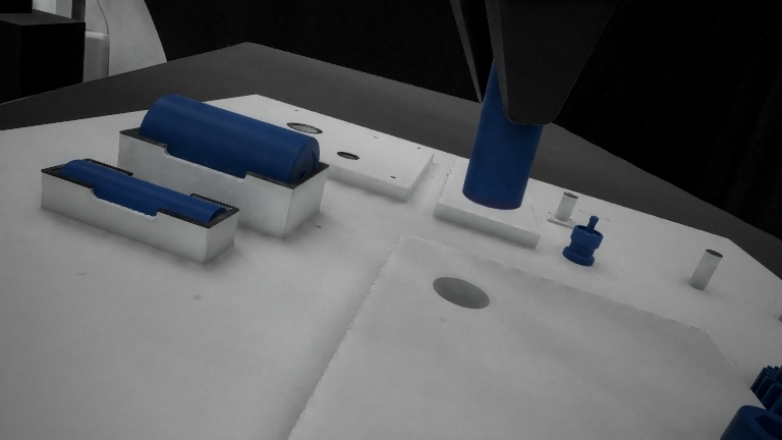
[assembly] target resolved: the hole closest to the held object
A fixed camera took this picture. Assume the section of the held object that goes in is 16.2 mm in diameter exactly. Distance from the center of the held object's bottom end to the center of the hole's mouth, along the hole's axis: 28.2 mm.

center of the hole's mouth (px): (461, 292)
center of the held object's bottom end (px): (490, 199)
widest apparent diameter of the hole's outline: 60 px
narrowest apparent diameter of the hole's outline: 25 px
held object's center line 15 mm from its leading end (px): (505, 145)
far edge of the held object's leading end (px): (493, 191)
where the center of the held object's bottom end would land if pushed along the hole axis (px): (458, 288)
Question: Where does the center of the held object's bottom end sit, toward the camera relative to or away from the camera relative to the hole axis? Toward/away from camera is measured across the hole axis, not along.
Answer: away
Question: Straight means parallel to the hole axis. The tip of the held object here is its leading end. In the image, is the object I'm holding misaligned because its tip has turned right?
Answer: Yes
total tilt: 5°
